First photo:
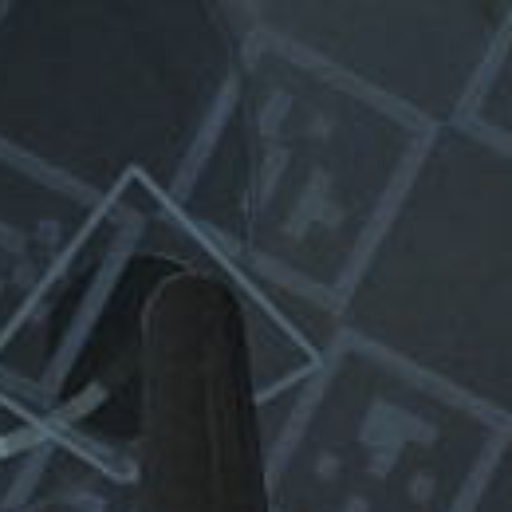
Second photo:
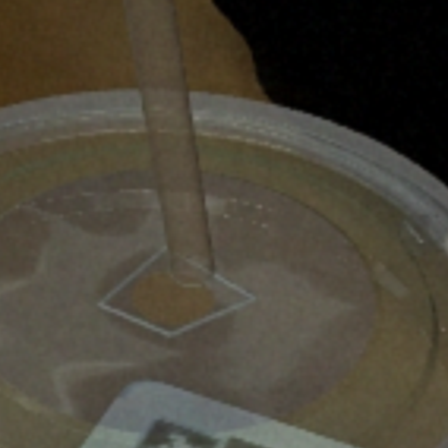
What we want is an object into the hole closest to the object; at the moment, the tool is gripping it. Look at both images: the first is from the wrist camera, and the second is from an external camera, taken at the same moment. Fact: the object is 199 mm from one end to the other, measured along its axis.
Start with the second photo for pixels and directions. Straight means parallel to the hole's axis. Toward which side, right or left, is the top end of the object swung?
left
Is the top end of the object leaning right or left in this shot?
Left.
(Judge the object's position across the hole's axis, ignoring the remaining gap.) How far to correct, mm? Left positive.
1.8 mm
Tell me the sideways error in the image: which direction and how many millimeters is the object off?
Right, 1.8 mm
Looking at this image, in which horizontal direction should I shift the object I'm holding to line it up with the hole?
To the left.
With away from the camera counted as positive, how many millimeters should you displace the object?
-0.9 mm
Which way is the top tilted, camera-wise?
Toward the camera.
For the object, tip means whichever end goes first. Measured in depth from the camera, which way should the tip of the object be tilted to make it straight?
Toward the camera
